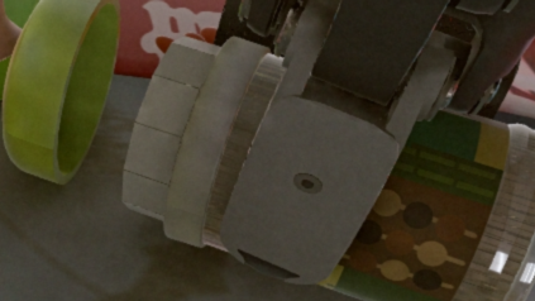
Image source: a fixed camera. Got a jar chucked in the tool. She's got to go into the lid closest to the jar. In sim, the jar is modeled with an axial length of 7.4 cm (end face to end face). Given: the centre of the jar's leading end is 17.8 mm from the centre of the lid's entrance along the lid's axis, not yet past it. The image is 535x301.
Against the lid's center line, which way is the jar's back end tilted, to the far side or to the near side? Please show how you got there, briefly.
Leading end at (156, 124)
50 mm back along its center line: (394, 202)
If it were straight, that would be at (395, 193)
The difference has a component of 3.3 px to the near side
At about 0.83 px/mm, that's 3.3 / 0.83 = 4.0 mm
Its back end leans asin(4.0 / 50) = 5° that way, so its leading end points to the far side
=> near side
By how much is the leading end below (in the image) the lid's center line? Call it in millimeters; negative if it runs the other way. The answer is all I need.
2.8
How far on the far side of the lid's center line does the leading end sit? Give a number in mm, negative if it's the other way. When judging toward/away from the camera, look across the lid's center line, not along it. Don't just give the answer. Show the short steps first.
Leading end at (156, 124), lid at (88, 90)
Gap along the axis ≈ 17.8 mm
Pushed straight in, it lands at (76, 100)
Its miss has a component of 9.8 px to the near side
Scale that way ≈ 1.06 px/mm
Offset = 9.8 / 1.06 = 9.2 mm
=> -9.2
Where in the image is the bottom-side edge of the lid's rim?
(65, 175)
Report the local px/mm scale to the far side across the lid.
1.0
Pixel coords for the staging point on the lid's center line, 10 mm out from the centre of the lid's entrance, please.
(131, 103)
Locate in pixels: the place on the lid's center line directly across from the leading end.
(165, 113)
